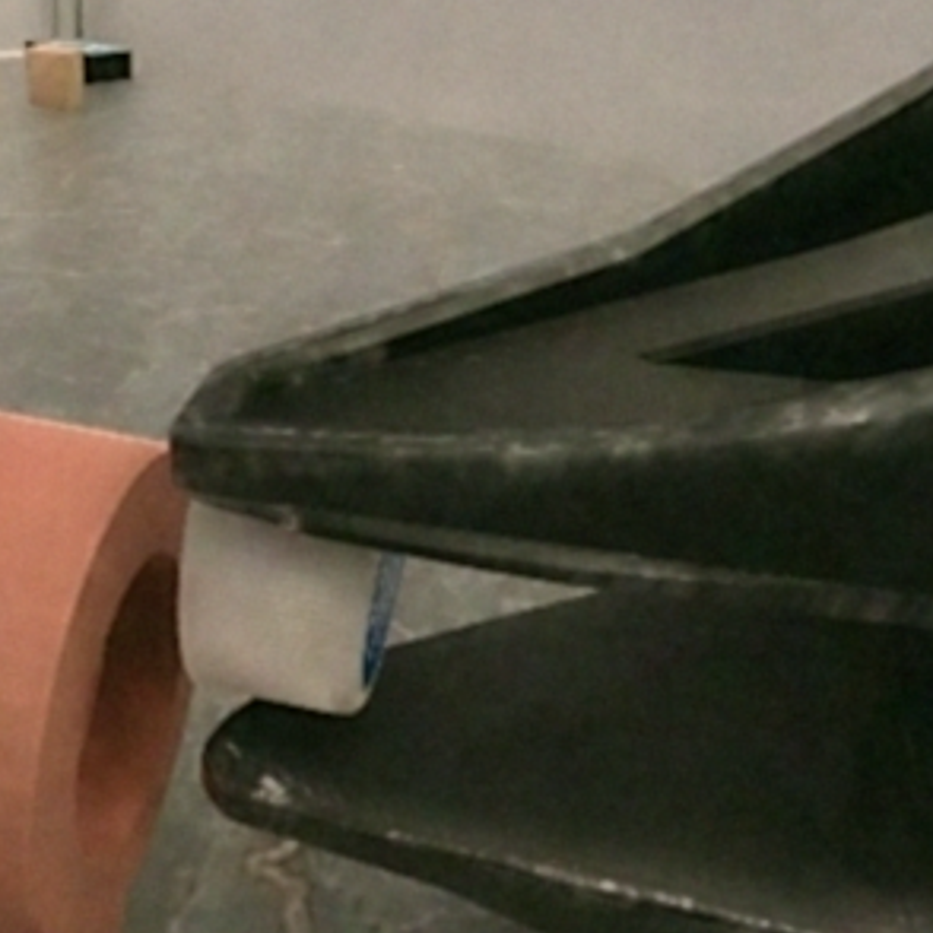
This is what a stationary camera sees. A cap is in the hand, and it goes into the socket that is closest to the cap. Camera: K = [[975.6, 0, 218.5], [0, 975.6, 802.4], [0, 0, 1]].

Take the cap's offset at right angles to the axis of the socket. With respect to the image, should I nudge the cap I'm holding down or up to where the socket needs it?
down

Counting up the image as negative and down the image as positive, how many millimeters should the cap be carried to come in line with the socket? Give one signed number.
+19 mm

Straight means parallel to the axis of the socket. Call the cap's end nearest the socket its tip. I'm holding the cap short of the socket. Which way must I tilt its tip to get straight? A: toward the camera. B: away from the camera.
A
